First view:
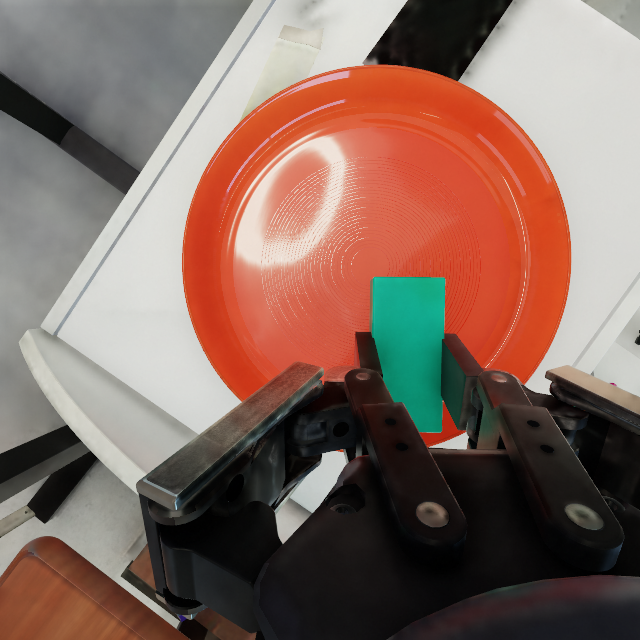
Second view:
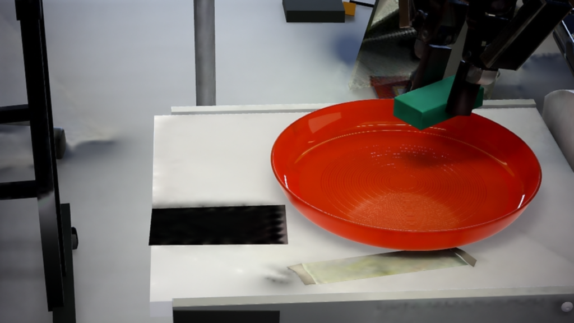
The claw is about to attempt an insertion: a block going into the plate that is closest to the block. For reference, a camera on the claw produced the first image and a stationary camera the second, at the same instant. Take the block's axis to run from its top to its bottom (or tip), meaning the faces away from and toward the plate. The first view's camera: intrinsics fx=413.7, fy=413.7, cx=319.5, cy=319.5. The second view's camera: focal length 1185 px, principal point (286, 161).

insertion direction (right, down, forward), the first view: [0.03, -0.02, 1.00]
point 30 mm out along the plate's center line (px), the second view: (408, 122)
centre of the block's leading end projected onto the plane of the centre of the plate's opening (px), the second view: (435, 138)
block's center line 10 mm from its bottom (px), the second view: (439, 98)
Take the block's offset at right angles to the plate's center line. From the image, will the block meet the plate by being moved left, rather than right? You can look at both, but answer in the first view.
Yes
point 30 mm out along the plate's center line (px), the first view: (380, 255)
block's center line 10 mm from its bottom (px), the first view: (406, 353)
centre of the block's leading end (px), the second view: (438, 110)
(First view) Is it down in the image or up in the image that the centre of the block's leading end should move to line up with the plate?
up
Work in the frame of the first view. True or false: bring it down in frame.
False
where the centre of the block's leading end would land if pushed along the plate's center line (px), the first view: (393, 346)
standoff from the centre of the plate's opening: 0.0217 m
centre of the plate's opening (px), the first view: (372, 264)
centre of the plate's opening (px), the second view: (406, 161)
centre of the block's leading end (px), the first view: (401, 351)
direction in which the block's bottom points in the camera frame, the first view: [0.03, -0.02, 1.00]
